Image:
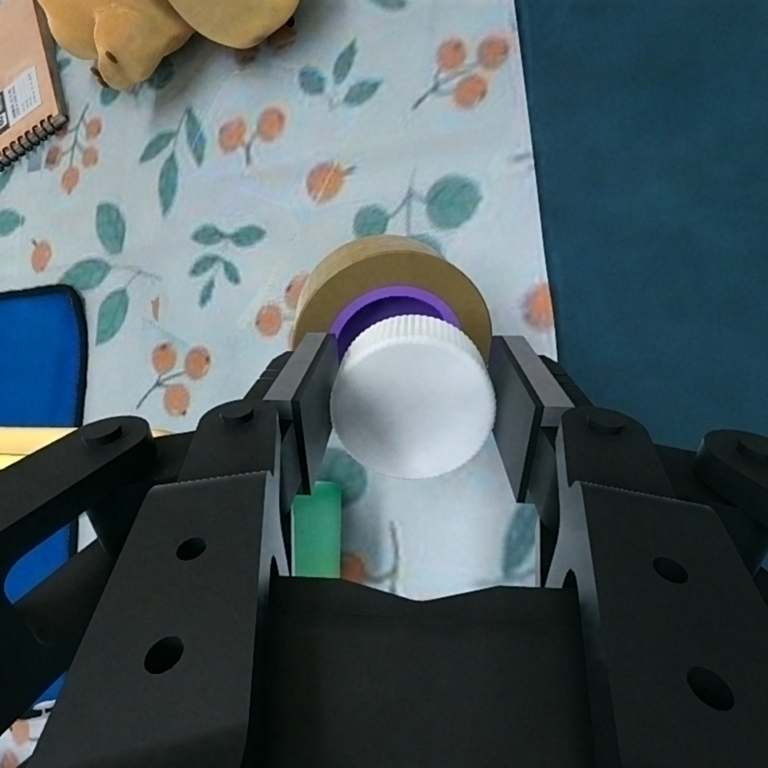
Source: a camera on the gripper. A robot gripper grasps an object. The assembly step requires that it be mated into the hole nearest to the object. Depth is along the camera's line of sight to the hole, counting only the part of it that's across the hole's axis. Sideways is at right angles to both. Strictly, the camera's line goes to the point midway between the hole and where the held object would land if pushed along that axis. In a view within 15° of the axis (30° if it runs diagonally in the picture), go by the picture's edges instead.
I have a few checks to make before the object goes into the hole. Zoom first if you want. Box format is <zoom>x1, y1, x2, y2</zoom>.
<zoom>230, 240, 560, 570</zoom>
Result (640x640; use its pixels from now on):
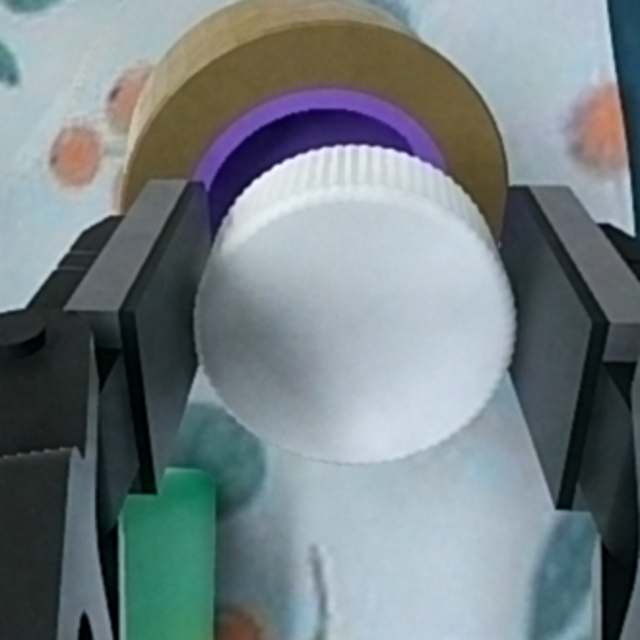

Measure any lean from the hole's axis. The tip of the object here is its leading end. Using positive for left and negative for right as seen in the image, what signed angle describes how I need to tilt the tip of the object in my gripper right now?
10°

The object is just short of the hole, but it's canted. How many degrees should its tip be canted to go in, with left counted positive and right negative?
+10°
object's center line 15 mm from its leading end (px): (352, 336)
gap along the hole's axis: 28 mm

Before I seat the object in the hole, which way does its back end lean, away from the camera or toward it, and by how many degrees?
Toward the camera, by 7 degrees.

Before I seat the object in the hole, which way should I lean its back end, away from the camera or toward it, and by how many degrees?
Away from the camera, by 7 degrees.

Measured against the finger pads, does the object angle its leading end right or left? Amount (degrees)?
0°
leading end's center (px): (352, 283)
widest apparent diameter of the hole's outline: 236 px
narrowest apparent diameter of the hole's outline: 209 px
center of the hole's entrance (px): (320, 223)
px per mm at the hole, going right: 5.7
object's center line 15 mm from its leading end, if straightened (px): (376, 341)
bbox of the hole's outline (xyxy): [202, 108, 434, 321]
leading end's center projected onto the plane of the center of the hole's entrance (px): (320, 203)

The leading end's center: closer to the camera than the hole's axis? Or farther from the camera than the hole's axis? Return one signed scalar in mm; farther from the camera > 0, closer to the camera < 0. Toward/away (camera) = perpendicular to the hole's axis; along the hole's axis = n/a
-4
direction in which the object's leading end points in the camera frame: [0.06, -0.44, 0.90]
